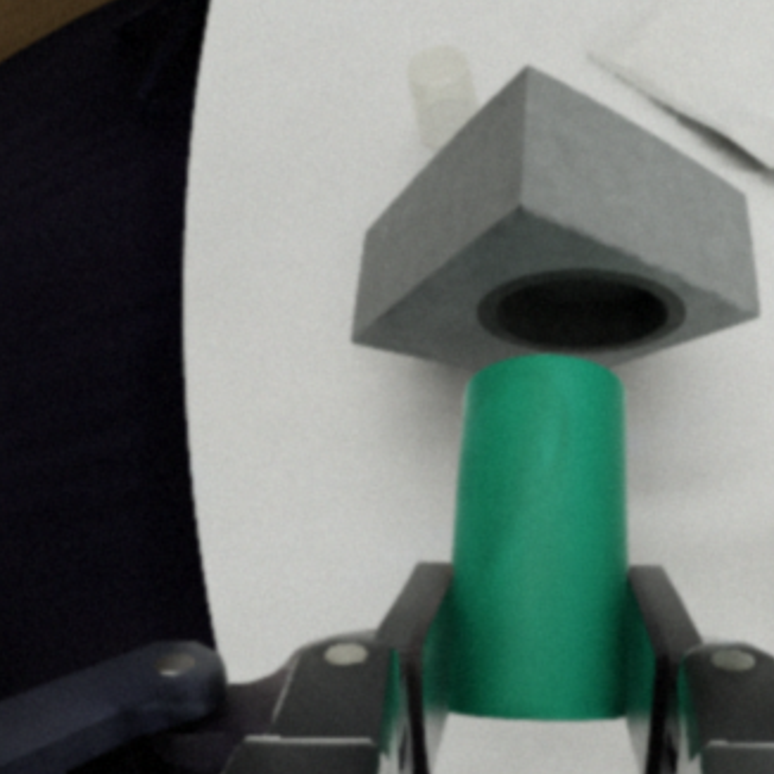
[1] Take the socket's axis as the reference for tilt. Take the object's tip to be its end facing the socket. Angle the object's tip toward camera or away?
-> toward

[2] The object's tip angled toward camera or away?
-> away

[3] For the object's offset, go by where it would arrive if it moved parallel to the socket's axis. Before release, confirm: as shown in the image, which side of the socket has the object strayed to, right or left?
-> Left

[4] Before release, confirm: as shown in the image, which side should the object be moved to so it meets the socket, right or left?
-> Right

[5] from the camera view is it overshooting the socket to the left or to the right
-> to the left

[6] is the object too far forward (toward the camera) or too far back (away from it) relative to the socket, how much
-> too far forward, 6 mm
